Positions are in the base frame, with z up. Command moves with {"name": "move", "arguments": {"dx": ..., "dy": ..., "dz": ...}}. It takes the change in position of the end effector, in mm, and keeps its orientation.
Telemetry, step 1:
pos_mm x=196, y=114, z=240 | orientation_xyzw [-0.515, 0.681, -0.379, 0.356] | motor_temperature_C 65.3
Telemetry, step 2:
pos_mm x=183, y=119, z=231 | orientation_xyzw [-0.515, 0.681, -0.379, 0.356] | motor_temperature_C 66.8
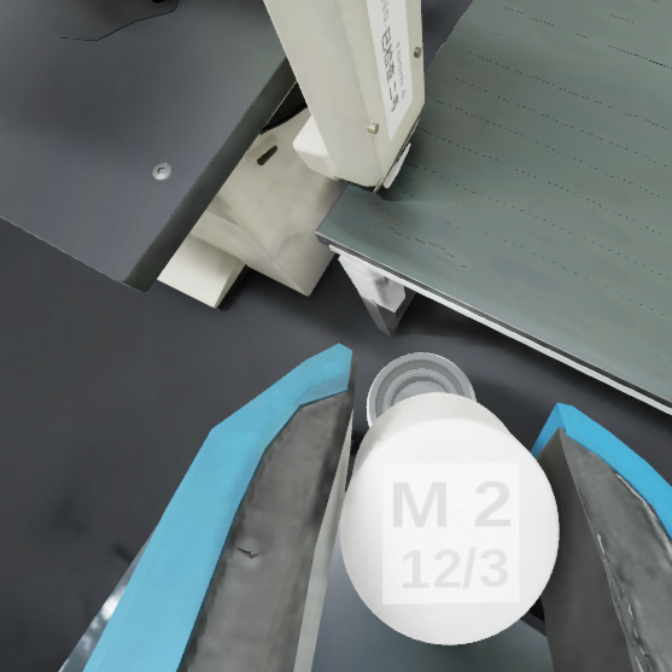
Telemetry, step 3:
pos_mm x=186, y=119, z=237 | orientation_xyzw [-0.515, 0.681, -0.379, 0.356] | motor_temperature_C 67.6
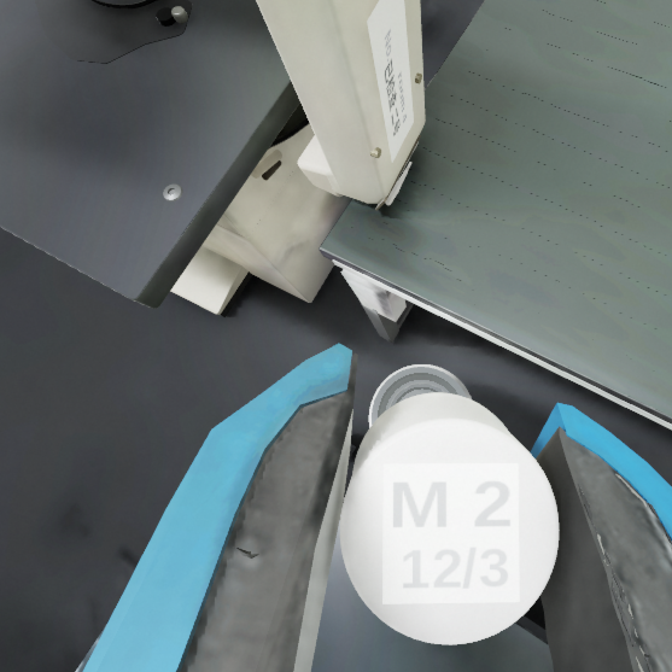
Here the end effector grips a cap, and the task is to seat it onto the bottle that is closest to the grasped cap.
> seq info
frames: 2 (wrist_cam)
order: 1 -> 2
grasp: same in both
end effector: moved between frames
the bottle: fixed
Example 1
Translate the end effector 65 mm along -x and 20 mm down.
{"name": "move", "arguments": {"dx": -65, "dy": 0, "dz": -20}}
